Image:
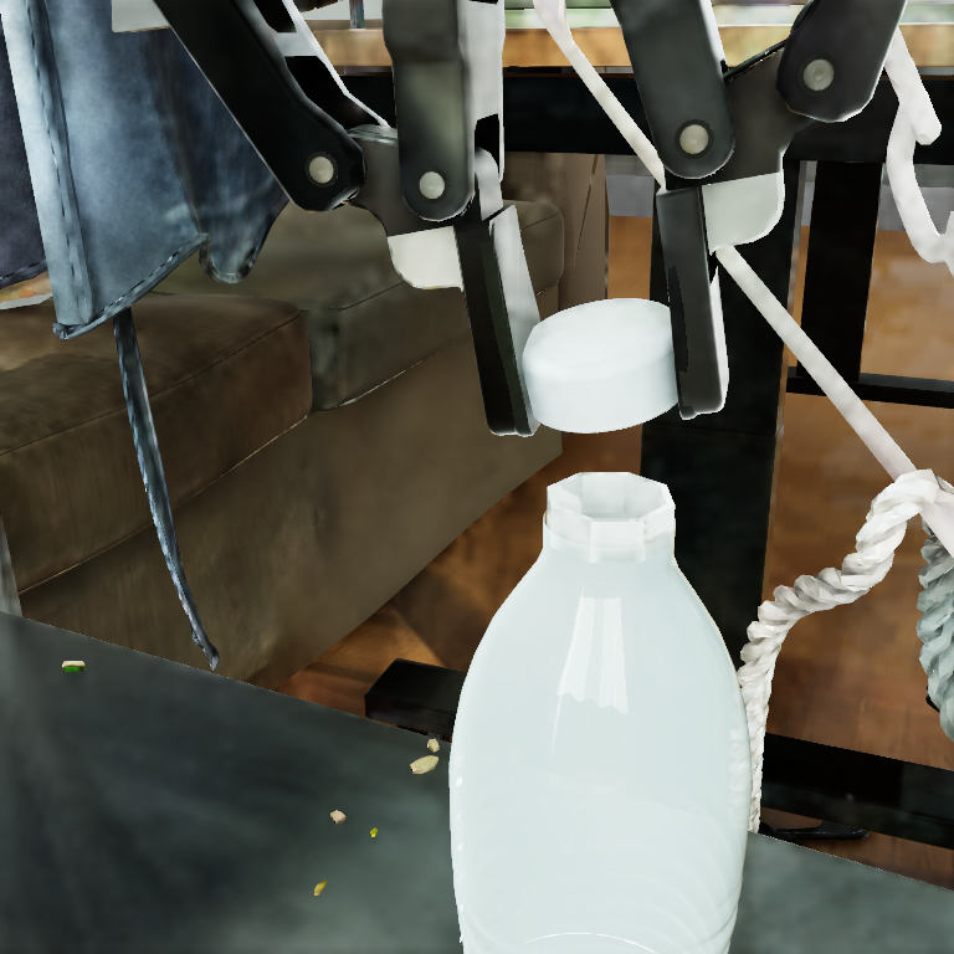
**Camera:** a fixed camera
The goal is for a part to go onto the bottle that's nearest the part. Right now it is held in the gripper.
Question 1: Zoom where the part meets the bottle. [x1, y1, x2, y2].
[440, 290, 740, 590]
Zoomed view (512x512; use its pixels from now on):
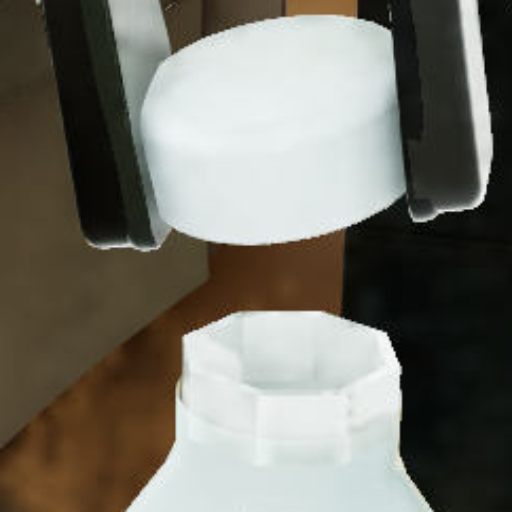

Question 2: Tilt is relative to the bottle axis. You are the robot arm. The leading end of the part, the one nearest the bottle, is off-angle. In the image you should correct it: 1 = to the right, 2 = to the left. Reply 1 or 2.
2

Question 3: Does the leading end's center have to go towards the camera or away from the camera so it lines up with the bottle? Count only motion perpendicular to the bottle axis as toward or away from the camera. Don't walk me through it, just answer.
away

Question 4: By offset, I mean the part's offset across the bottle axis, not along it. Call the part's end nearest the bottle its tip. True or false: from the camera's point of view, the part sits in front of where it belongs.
True

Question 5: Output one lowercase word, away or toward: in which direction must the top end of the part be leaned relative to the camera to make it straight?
away

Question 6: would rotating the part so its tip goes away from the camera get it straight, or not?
no

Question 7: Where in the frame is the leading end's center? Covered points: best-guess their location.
(288, 173)

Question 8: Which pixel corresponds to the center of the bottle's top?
(289, 350)

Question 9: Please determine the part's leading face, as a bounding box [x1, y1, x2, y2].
[152, 107, 429, 246]

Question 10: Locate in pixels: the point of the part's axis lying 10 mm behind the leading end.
(272, 89)

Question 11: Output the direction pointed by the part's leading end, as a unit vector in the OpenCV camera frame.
[0.22, 0.83, 0.51]

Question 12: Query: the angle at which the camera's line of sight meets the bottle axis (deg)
66.5

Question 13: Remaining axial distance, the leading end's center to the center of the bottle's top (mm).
21.2 mm
